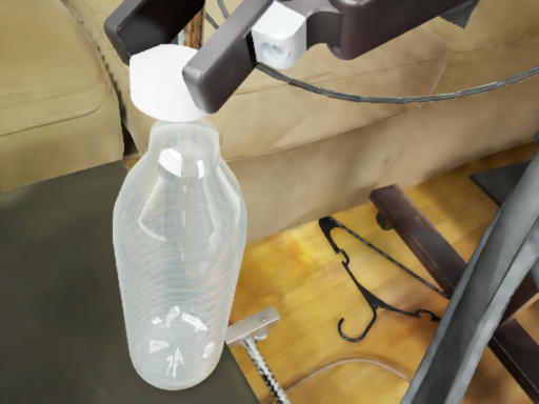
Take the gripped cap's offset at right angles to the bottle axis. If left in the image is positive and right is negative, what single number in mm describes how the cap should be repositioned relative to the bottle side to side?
-4 mm
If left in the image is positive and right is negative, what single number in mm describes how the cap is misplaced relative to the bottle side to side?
+4 mm
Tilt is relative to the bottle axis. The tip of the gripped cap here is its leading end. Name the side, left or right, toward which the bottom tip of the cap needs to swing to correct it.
right
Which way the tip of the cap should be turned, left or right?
It should be turned to the right.
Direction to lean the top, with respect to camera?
Toward the camera.
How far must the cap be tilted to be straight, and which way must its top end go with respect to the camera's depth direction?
2.3 degrees, top end toward the camera
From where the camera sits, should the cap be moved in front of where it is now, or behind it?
in front
